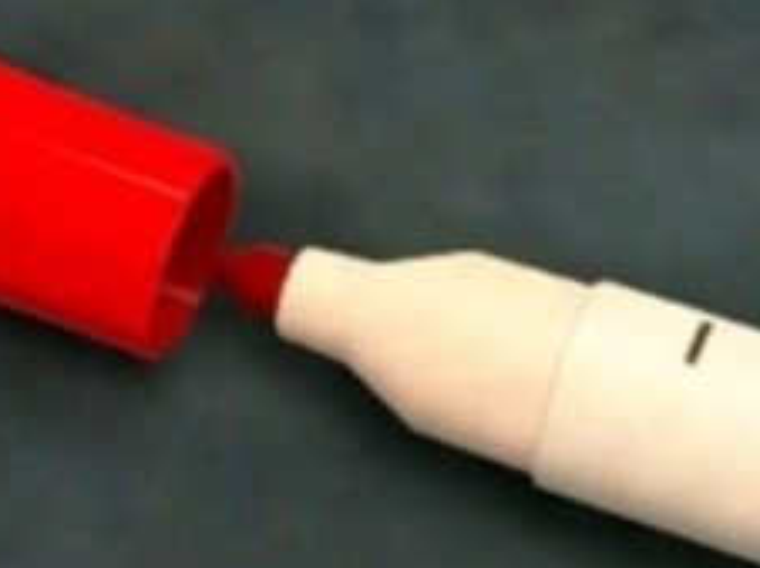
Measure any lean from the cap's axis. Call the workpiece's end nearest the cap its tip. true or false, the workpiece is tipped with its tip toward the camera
false

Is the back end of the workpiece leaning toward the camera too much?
Yes

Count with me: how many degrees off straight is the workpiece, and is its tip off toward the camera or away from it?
4 degrees, away from the camera.

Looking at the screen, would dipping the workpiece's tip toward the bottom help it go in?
No
